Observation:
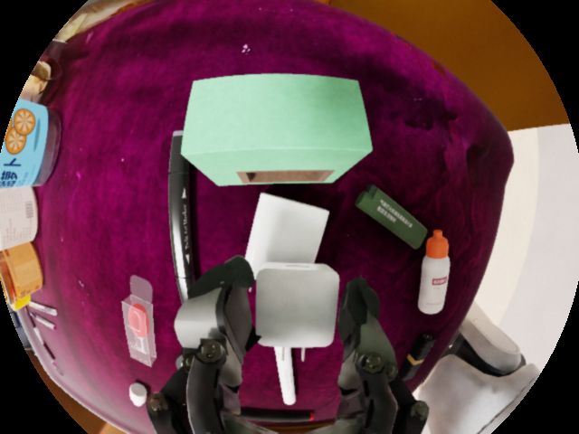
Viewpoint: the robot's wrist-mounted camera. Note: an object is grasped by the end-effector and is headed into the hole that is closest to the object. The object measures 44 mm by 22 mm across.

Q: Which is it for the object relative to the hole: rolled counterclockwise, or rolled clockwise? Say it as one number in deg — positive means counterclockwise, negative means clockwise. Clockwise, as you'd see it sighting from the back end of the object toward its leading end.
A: 4

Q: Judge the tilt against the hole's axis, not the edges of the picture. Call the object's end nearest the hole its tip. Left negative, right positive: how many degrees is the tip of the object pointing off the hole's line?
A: 5°

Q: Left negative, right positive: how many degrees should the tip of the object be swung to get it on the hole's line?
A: -5°

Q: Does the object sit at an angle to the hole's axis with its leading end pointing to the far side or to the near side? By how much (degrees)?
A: 0°

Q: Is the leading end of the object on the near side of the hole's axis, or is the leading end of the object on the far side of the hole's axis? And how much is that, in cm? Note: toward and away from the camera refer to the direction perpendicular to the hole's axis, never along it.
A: Hard to tell from this view: probably between 0.80 cm to the near side and 0.20 cm to the far side. I'd look again from closer, or from another side.

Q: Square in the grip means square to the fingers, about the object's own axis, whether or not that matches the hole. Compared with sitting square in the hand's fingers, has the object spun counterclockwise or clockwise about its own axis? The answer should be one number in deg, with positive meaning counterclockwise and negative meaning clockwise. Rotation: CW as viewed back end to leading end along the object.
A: -2

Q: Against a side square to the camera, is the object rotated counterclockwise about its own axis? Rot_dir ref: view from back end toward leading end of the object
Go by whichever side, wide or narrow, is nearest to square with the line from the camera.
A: No

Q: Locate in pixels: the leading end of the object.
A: (297, 266)

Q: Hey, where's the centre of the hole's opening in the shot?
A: (285, 176)

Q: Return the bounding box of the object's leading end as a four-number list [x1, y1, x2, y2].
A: [259, 261, 337, 270]

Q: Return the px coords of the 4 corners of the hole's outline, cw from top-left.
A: (245, 172), (325, 171), (317, 180), (250, 182)

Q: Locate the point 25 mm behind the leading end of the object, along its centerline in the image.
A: (295, 307)

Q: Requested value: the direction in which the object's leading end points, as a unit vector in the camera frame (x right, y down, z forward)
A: [0.04, -1.00, 0.07]

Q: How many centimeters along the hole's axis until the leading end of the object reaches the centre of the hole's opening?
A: 5.30 cm

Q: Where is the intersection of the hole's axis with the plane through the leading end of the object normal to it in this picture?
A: (288, 264)

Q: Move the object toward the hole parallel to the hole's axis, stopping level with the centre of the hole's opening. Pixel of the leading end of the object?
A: (293, 173)
